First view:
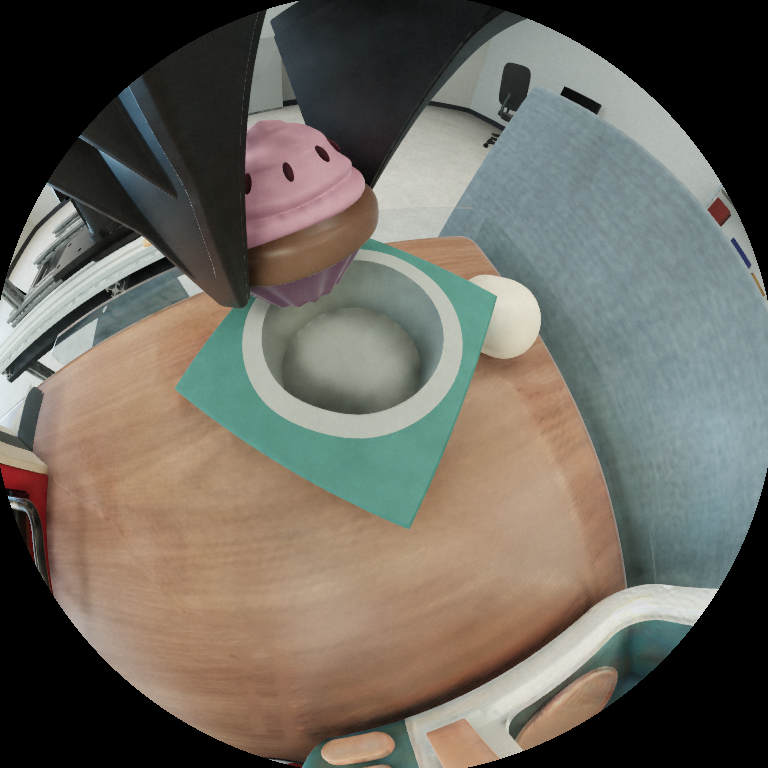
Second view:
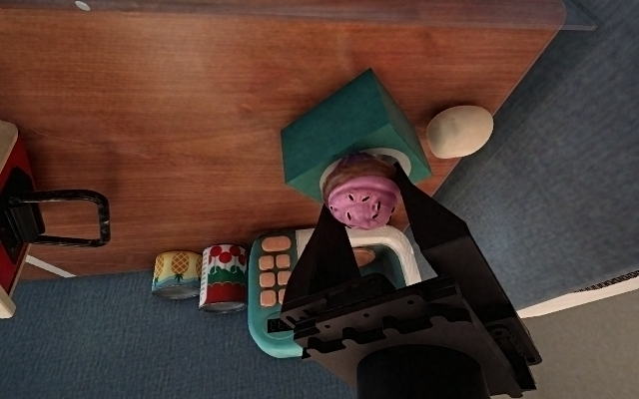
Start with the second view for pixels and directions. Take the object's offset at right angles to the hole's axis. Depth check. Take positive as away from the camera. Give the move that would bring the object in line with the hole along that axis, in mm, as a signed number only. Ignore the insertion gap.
+23.3
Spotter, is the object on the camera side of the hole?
Yes
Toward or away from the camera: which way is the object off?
Toward the camera
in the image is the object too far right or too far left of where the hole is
too far left
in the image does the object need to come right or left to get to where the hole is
right
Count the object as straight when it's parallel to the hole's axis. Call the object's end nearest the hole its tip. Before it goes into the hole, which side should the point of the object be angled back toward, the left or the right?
It should be angled back toward the left.
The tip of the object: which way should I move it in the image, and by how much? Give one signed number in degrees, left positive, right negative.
2°
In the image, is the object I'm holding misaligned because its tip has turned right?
Yes
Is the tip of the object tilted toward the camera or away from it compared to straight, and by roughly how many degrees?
Away from the camera, 9°
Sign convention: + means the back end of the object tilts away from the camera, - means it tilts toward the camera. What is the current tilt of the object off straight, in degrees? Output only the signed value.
-9
